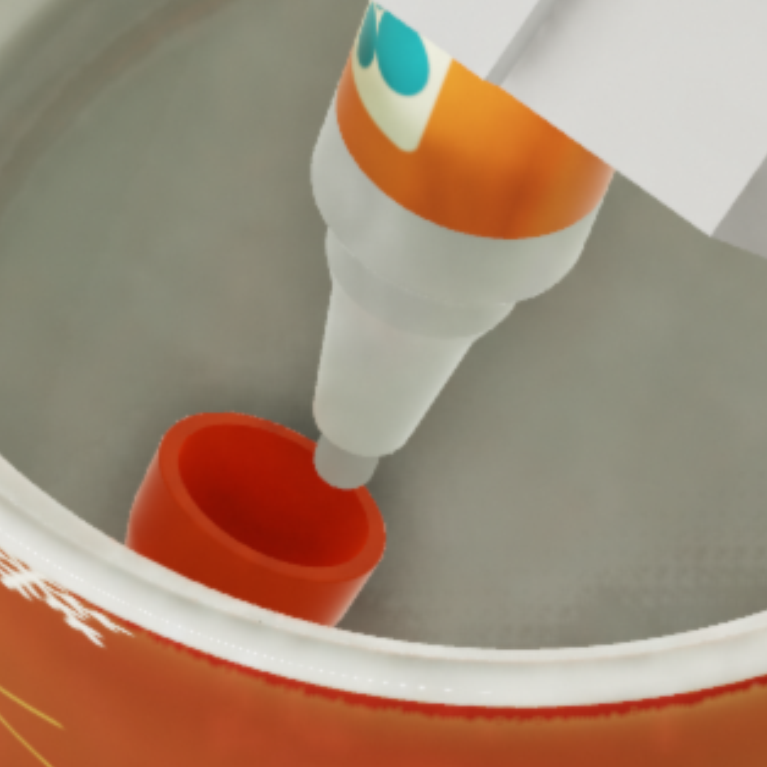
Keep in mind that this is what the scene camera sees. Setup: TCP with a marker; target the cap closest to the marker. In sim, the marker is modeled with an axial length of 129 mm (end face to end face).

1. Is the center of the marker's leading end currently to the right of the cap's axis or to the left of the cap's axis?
right

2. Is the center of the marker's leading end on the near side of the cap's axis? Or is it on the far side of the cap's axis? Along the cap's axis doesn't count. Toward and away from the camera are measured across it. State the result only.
near side

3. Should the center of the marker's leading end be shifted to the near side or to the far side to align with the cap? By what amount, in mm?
far side, 2.0 mm

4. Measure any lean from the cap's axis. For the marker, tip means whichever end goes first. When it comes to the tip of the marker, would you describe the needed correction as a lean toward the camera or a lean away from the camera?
Toward

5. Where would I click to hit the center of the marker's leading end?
(339, 473)

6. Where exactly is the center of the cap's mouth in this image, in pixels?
(273, 495)

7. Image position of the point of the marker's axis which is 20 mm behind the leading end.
(426, 252)

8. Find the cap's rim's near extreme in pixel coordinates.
(244, 545)

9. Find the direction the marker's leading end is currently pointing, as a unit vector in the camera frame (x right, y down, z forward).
[-0.26, 0.60, 0.76]

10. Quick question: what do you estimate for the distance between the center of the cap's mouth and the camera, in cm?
42.4 cm

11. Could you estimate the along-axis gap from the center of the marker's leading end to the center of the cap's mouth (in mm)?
5.0 mm

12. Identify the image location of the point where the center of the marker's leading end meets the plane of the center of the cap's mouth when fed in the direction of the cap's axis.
(305, 533)

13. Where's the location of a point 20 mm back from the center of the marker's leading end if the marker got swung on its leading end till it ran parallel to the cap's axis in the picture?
(481, 223)
